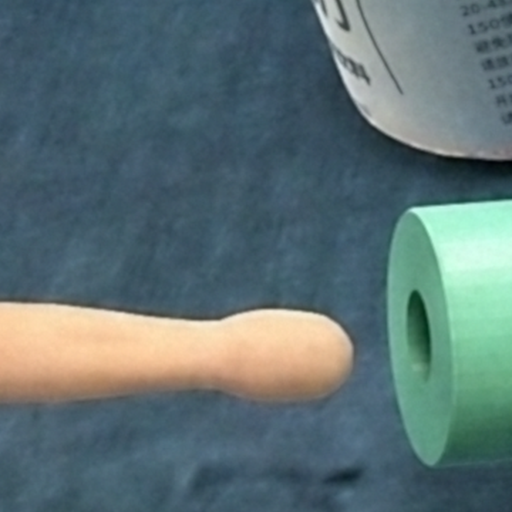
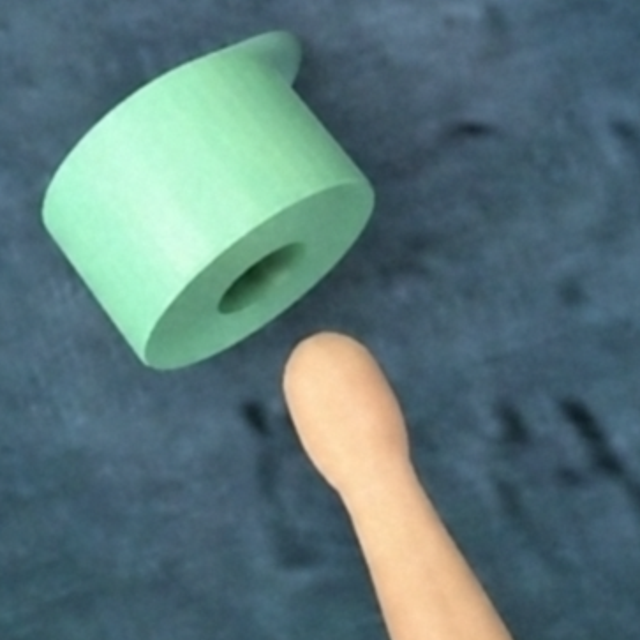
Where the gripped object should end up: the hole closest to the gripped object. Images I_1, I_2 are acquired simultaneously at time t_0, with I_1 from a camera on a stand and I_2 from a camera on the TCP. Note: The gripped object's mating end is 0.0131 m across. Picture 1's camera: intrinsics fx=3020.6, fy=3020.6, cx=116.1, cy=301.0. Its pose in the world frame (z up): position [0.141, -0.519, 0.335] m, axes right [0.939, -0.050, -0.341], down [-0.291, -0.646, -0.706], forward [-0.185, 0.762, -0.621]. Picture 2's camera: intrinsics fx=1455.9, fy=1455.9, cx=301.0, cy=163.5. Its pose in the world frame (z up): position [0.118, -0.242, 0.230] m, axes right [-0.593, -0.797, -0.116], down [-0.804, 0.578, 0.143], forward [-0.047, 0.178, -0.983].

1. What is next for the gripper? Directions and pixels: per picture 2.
Swing the gripped object's back end 13.3 degrees right and 9.1 degrees towards the camera, pivoting on its leading end. Shift the gripped object 2.7 mm towards the camera. Then guide it straight in.
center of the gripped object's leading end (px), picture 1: [351, 356]
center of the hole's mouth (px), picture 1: [418, 338]
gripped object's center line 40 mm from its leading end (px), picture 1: [75, 353]
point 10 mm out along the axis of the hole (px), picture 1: [350, 344]
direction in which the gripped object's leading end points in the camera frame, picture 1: [0.99, 0.01, -0.12]
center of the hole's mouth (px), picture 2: [262, 278]
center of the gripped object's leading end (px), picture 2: [311, 337]
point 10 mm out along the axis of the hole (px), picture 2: [308, 338]
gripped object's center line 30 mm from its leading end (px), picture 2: [411, 557]
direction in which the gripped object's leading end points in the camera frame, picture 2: [-0.41, -0.89, 0.20]
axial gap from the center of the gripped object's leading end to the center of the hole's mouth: 9.5 mm
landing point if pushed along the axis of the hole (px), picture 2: [268, 281]
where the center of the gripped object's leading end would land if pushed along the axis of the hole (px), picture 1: [416, 351]

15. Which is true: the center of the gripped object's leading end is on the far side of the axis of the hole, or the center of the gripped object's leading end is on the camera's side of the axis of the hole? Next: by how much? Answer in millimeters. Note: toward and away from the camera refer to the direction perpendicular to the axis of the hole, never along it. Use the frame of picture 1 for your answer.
far side, 2.0 mm
